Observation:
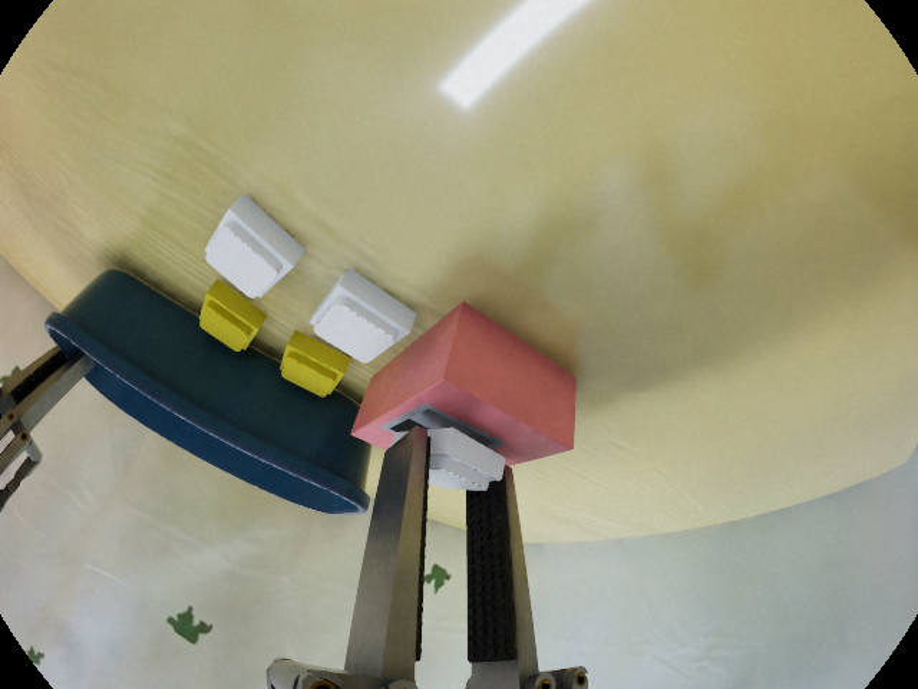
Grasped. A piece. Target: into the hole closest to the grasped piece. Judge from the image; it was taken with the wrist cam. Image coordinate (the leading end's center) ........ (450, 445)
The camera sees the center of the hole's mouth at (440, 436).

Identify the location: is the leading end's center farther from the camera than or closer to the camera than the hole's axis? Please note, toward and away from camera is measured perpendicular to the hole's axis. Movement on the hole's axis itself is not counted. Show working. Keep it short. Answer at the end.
Leading end at (450, 445), hole at (440, 436)
Gap along the axis ≈ 4.7 mm
Pushed straight in, it lands at (452, 434)
Its miss has a component of 3.9 px closer to the camera
Scale that way ≈ 0.95 px/mm
Offset = 3.9 / 0.95 = 4.1 mm
So: closer
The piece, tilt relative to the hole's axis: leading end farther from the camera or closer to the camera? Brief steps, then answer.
If it were straight, the piece would be seen about 69° from end-on
It's seen about 74° from end-on
Its rear end leans 74 - 69 = 5° farther from the camera, so its leading end points closer to the camera
So: closer
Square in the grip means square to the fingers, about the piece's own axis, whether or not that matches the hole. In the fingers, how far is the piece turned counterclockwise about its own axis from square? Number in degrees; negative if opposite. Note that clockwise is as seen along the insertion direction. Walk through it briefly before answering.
Across its leading end, its midline runs from (421, 429) to (475, 459)
Square in the fingers, that would run from (416, 430) to (480, 458)
So it's rolled about 12° clockwise
So: -12
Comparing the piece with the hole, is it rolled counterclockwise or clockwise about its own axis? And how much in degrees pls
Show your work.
Across its leading end, its midline runs from (421, 429) to (475, 459)
Matched to the hole, that would run from (415, 430) to (481, 458)
So it's rolled about 13° clockwise
So: clockwise, 13 deg
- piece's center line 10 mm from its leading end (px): (444, 470)
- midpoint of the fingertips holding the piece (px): (450, 465)
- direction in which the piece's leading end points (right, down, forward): [0.22, -0.82, 0.53]
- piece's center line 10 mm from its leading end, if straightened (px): (444, 469)
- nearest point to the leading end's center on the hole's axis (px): (438, 446)
